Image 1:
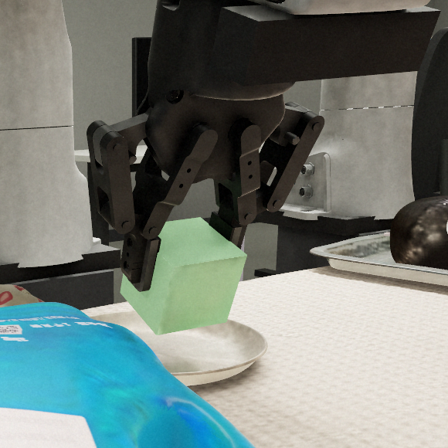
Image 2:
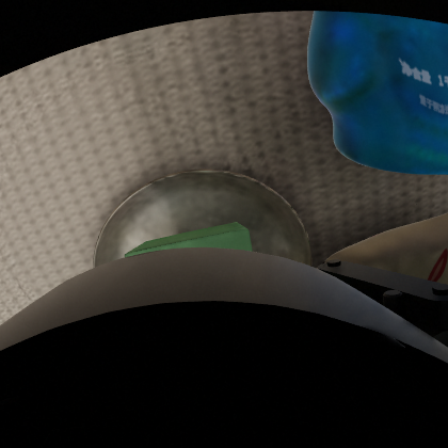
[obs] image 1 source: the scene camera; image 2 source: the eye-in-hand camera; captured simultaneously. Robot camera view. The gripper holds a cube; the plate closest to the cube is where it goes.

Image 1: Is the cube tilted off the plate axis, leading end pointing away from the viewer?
Yes

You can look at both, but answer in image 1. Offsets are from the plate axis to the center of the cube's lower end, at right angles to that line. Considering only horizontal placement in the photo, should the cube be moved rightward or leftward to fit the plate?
It should be moved leftward.

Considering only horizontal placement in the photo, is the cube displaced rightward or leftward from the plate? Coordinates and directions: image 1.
It's displaced rightward.

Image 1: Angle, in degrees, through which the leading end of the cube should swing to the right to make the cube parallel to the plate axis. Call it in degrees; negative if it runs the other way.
9.0

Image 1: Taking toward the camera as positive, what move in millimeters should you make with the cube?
-16.3 mm

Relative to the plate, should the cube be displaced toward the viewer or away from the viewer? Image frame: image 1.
Away from the viewer
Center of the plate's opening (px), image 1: (156, 337)
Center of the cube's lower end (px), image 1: (171, 307)
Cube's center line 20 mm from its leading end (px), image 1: (177, 281)
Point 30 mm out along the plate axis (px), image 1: (156, 294)
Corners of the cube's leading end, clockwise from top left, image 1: (119, 292), (185, 281), (227, 323), (156, 336)
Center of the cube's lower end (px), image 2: (199, 276)
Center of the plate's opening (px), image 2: (203, 279)
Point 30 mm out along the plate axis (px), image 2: (206, 308)
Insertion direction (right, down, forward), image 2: [-0.13, -0.61, 0.79]
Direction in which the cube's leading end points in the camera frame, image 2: [-0.10, -0.30, 0.95]
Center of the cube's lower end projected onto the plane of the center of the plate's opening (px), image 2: (198, 253)
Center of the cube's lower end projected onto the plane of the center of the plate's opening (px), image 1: (171, 345)

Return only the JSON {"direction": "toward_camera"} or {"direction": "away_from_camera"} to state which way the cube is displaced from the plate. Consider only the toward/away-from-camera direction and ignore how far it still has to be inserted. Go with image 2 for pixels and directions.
{"direction": "toward_camera"}

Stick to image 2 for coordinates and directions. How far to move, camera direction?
18.8 mm away from the camera.
